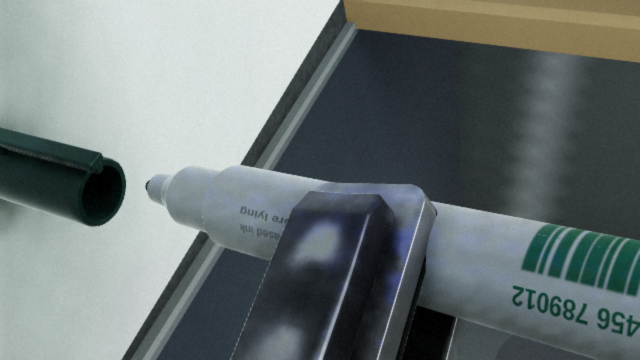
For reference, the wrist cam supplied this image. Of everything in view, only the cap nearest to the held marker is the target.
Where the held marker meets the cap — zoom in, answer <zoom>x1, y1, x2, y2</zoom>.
<zoom>30, 40, 300, 310</zoom>
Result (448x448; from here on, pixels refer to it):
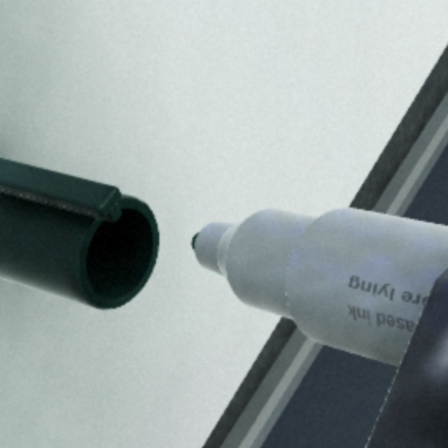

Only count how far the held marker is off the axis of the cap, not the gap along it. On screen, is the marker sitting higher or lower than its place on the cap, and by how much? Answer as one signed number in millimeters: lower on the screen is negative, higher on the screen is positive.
+4.6 mm

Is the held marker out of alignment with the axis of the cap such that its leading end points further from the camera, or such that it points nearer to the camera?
further

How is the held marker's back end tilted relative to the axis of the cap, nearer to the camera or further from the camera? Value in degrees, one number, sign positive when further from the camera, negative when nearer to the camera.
-16

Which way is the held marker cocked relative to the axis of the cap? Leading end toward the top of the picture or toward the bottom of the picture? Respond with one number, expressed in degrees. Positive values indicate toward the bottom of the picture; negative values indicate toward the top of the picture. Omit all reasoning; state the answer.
0

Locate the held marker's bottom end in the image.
[197, 241]

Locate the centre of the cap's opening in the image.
[120, 253]

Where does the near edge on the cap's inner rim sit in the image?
[88, 245]

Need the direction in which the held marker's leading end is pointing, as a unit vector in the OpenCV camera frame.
[-0.76, -0.14, 0.63]

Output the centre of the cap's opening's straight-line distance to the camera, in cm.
16.8 cm

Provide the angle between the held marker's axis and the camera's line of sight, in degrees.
37°

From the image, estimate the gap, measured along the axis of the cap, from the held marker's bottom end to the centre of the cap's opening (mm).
13.2 mm

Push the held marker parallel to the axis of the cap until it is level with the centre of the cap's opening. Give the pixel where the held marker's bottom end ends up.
[126, 223]

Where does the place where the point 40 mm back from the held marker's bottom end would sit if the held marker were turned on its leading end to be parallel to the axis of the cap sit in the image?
[443, 305]
